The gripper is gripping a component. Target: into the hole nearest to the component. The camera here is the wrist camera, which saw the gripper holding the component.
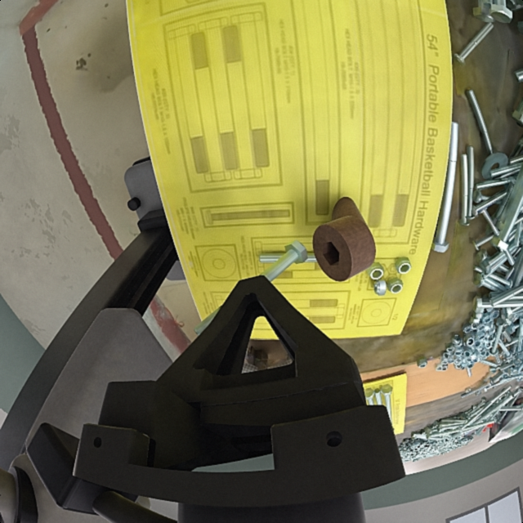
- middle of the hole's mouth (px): [330, 253]
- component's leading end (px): [299, 249]
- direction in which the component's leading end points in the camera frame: [0.71, -0.57, 0.40]
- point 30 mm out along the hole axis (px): [288, 272]
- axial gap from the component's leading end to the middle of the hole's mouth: 13 mm
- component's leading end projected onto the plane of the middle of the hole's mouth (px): [316, 242]

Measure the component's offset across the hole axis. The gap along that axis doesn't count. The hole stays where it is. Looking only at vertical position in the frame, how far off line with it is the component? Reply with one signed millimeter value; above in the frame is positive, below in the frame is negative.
+9 mm

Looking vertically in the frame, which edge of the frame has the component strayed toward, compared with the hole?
The top edge

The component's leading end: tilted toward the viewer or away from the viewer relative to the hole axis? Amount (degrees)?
4° away

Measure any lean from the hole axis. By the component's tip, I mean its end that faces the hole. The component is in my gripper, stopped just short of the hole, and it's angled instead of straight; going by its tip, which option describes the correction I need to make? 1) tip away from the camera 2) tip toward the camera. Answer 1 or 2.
2

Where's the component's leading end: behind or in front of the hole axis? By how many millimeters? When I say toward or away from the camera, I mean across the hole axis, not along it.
9 mm behind

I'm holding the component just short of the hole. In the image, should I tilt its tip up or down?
Down
